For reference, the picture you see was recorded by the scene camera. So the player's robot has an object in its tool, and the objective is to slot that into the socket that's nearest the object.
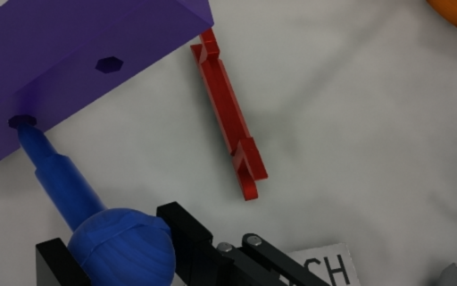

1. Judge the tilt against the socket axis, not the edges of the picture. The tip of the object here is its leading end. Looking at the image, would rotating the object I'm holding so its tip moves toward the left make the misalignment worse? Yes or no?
Yes
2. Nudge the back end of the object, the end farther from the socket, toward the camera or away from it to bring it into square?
Away from it
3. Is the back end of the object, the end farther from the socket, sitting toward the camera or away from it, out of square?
Toward the camera
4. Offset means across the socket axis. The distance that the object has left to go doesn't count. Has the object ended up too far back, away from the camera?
Yes
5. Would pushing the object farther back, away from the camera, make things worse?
Yes
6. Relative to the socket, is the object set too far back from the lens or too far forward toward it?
Too far back from the lens, 1.5 mm.
